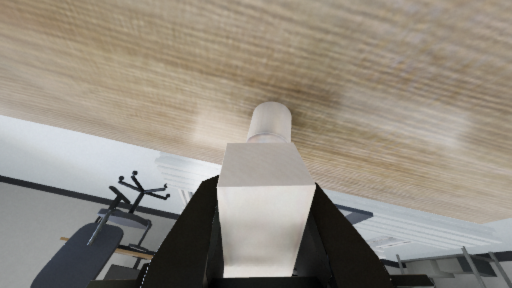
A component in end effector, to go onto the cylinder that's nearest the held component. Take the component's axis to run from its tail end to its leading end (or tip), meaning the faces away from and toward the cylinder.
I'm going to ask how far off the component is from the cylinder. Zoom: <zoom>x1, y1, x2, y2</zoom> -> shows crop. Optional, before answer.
<zoom>160, 100, 340, 280</zoom>
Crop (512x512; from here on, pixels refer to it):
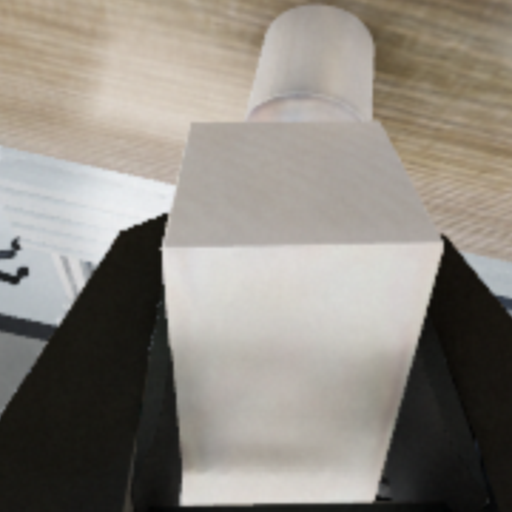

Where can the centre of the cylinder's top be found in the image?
(305, 139)

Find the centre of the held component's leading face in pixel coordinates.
(276, 265)

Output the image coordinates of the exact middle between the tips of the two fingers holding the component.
(279, 270)

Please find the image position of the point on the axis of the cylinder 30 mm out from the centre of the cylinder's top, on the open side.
(287, 263)

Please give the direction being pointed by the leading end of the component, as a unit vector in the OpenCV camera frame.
[-0.05, -0.48, 0.88]

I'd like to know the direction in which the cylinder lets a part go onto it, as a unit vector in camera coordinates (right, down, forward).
[0.15, -0.76, 0.63]

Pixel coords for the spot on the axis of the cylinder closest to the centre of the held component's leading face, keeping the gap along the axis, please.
(287, 268)

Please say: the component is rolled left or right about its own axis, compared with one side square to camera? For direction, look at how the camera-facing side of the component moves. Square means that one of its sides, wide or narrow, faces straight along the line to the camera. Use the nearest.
Right

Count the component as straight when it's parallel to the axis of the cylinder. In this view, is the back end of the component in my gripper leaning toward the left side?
No

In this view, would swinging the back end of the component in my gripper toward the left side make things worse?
No

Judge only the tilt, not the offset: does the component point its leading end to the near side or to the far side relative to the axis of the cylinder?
Far side

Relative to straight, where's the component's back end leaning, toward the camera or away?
It's leaning toward the camera.
